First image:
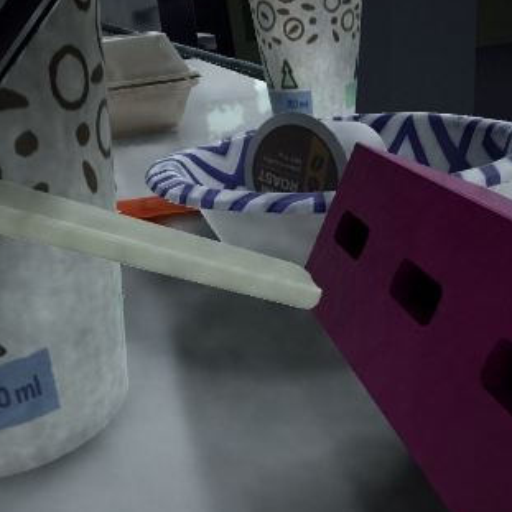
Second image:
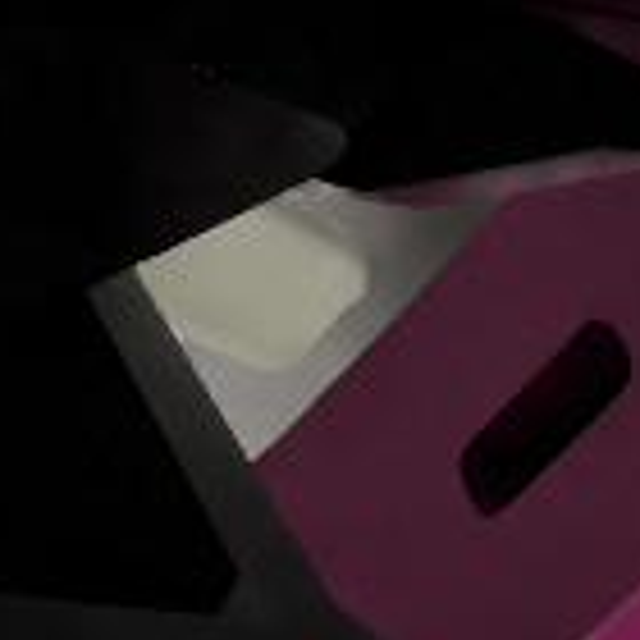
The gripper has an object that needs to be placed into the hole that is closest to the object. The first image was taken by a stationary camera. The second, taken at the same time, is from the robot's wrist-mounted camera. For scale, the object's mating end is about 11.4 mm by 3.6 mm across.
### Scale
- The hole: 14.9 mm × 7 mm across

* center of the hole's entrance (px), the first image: (414, 290)
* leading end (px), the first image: (312, 289)
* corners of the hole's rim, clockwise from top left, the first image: (403, 254), (446, 289), (426, 331), (386, 291)
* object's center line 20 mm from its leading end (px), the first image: (186, 254)
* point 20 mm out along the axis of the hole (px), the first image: (301, 257)
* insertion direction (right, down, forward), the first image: [0.92, 0.27, 0.28]
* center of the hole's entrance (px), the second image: (543, 418)
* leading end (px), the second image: (328, 315)
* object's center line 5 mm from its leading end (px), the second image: (270, 285)
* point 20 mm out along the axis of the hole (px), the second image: (331, 314)
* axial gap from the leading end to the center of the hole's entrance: 17.2 mm
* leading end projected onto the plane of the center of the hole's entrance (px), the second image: (506, 402)
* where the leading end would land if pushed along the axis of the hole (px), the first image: (409, 316)
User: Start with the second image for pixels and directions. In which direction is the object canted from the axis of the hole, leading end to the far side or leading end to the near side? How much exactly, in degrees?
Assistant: 1 deg to the near side
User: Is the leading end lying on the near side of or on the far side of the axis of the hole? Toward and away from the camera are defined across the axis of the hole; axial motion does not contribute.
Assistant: far side
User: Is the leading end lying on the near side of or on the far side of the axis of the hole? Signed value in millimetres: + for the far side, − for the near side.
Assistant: 4.1
